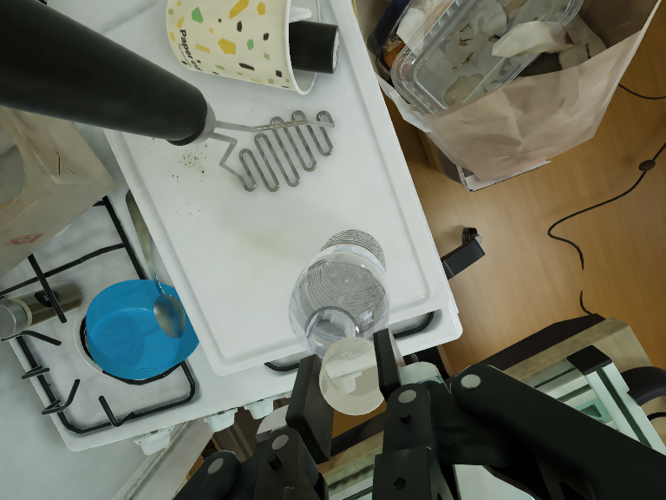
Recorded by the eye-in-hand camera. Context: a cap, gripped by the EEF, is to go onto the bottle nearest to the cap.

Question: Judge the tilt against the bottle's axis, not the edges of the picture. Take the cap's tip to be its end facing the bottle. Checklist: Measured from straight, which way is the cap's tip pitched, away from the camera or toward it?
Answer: The tip is pitched 3.6° away from the camera.

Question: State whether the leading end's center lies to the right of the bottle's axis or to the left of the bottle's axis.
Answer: right

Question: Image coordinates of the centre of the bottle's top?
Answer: (328, 341)

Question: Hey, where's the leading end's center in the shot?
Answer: (354, 368)

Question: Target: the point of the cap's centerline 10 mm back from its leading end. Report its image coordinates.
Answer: (353, 380)

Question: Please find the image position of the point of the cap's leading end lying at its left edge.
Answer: (322, 360)

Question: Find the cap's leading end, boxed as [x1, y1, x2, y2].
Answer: [322, 336, 387, 398]

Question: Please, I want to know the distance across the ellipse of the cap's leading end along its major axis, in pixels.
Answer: 66

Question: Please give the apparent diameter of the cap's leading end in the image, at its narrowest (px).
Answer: 61

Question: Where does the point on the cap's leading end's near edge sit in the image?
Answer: (361, 337)

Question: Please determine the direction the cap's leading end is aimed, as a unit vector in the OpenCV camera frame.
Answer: [0.12, -0.12, 0.99]

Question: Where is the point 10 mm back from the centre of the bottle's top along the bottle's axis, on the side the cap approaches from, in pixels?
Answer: (325, 351)

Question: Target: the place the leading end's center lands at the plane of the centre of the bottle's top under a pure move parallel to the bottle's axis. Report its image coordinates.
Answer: (357, 345)

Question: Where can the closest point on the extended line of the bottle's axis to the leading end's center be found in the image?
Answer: (322, 363)

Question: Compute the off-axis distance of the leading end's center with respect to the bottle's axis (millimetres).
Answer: 13.8
